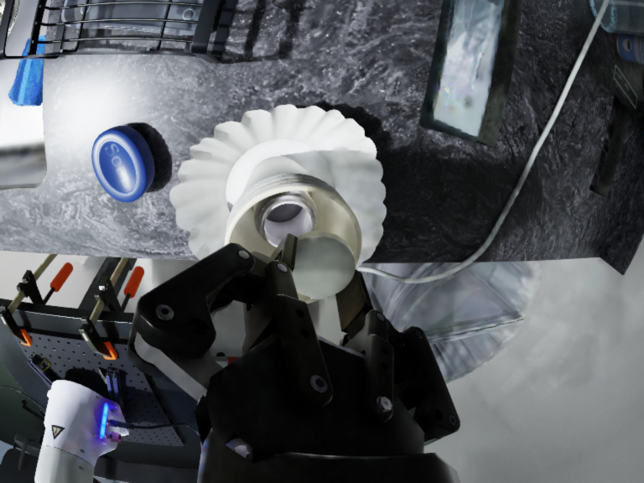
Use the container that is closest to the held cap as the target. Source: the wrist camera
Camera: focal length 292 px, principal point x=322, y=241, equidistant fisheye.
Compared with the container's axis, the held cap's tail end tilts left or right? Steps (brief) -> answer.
Leading end at x=318, y=262
10 mm back along its center line: x=318, y=272
If it were straight, that would be at x=321, y=272
The difference has a component of 3.5 px left
At about 1.75 px/mm, that's 3.5 / 1.75 = 2.0 mm
Its tail end leans asin(2.0 / 10) = 12° that way, so its leading end points right
=> left
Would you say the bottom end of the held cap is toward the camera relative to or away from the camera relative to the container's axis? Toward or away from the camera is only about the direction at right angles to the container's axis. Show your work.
Leading end at x=318, y=262, container at x=295, y=253
Gap along the axis ≈ 6.6 mm
Pushed straight in, it lands at x=315, y=256
Its miss has a component of 9.8 px away from the camera
Scale that way ≈ 1.36 px/mm
Offset = 9.8 / 1.36 = 7.2 mm
=> away
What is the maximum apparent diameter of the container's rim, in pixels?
130 px
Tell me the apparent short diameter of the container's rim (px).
110 px
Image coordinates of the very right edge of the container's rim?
x=357, y=232
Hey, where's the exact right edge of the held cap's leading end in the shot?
x=353, y=254
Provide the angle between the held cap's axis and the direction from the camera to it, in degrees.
34 degrees
